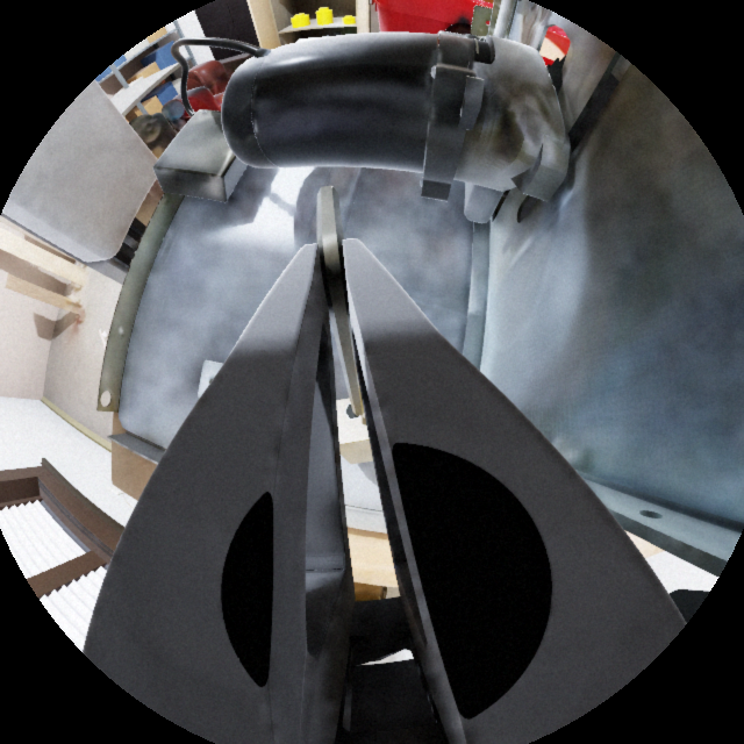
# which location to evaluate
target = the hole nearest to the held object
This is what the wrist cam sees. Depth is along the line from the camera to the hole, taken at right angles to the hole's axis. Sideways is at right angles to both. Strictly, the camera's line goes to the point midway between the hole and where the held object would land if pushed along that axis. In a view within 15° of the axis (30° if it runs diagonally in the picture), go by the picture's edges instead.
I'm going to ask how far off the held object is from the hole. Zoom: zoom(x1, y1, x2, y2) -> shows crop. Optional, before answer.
zoom(310, 340, 430, 460)
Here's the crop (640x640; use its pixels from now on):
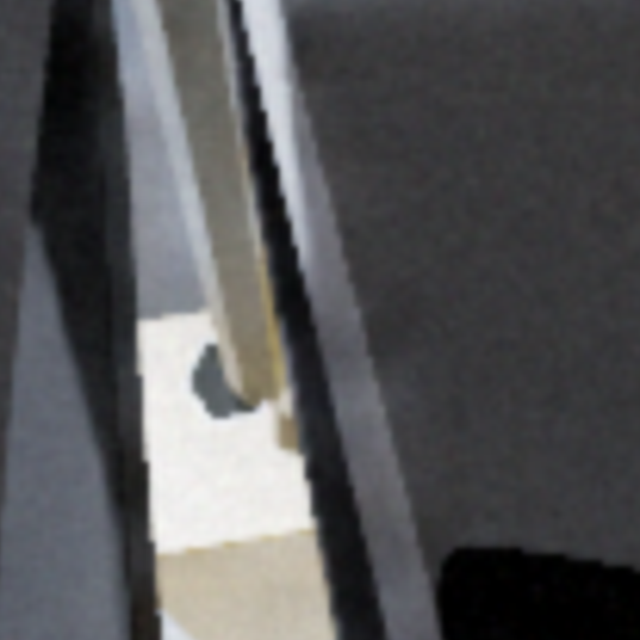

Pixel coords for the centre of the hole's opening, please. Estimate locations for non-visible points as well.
(230, 377)

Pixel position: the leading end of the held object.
(259, 377)

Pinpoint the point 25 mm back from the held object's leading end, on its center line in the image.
(235, 247)

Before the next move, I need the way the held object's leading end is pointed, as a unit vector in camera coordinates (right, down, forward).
[0.02, 0.47, 0.88]

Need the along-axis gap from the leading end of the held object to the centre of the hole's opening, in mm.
7.2

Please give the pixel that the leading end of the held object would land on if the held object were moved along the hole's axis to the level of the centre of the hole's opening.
(272, 408)

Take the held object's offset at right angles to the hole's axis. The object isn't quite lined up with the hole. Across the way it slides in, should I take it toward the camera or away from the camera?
away

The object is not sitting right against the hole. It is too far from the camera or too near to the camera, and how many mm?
Too near to the camera, by 4.3 mm.

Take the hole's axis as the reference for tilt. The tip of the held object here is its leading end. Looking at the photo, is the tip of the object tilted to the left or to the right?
To the left.

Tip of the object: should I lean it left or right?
Right.

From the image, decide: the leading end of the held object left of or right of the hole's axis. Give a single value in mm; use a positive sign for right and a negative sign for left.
2.2

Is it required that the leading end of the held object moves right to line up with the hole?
No

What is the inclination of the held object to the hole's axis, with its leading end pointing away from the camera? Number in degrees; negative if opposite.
3.5

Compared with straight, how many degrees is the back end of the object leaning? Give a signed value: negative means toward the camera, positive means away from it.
-3.5°
